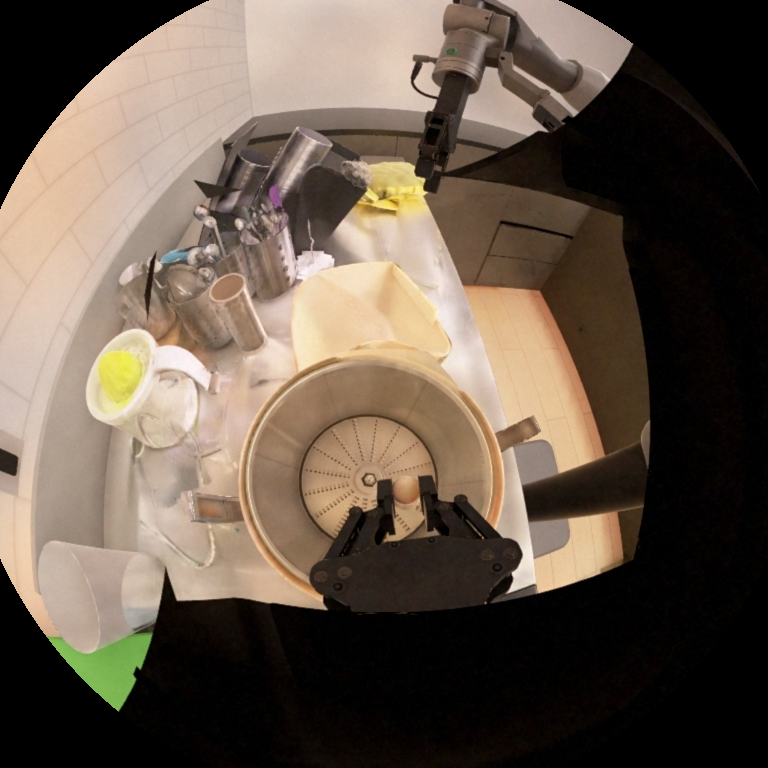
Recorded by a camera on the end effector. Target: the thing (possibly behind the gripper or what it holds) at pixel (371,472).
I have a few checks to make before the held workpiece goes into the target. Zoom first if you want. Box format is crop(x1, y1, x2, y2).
crop(230, 280, 700, 750)
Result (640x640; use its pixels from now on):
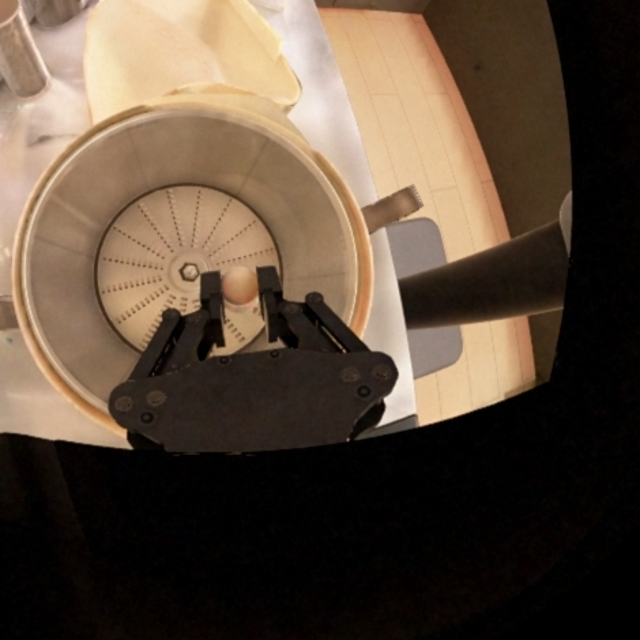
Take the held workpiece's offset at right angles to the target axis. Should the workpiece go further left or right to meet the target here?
left
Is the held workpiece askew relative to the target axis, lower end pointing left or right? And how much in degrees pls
right, 7 degrees
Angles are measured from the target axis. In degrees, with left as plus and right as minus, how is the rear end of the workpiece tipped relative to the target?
+7°
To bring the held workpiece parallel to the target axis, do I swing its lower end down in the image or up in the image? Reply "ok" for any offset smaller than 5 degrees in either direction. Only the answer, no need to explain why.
ok
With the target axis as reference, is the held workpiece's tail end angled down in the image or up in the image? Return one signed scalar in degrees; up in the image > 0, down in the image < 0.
2
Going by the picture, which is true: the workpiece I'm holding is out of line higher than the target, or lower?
lower
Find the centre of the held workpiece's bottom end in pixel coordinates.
(237, 292)
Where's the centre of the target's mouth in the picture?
(192, 261)
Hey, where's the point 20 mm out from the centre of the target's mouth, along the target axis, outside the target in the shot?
(193, 254)
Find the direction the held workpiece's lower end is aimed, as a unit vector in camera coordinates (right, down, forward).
[0.03, 0.48, 0.88]
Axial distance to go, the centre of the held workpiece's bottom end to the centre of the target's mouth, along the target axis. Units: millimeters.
Unclear from nearly end-on: roughly 0 to 6 mm. A look from the side would help.
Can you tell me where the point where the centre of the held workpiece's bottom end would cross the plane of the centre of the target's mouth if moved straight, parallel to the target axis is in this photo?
(237, 293)
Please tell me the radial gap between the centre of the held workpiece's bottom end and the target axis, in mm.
28.0 mm
